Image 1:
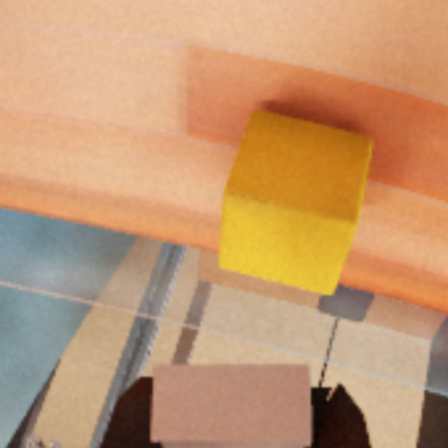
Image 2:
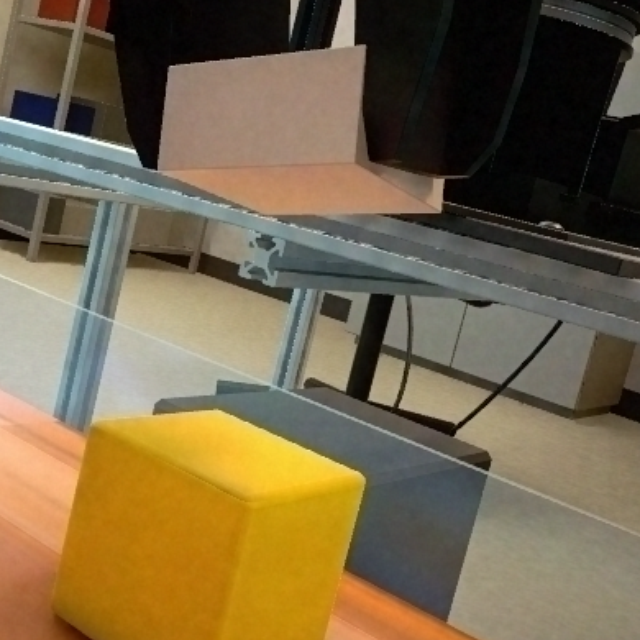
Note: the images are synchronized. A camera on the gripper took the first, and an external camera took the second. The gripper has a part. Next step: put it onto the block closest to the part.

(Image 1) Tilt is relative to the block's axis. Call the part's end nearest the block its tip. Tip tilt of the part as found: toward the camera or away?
As found, the tip is tilted 6° toward the camera.

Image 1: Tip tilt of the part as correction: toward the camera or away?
As correction, the tip should be tilted 6° away from the camera.

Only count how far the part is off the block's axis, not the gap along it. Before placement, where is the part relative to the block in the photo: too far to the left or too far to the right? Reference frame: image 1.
It's too far to the left.

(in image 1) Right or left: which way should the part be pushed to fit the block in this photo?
It should be pushed to the right.

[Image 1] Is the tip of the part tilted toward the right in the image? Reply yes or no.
no

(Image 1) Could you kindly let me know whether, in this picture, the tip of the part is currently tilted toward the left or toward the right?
The tip is tilted toward the left.

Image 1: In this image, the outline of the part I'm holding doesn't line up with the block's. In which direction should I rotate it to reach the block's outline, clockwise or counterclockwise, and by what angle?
Clockwise, 5°.

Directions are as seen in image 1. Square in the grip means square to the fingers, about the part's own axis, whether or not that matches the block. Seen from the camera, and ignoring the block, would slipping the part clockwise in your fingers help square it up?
Yes

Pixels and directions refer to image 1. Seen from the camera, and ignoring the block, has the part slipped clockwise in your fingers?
No
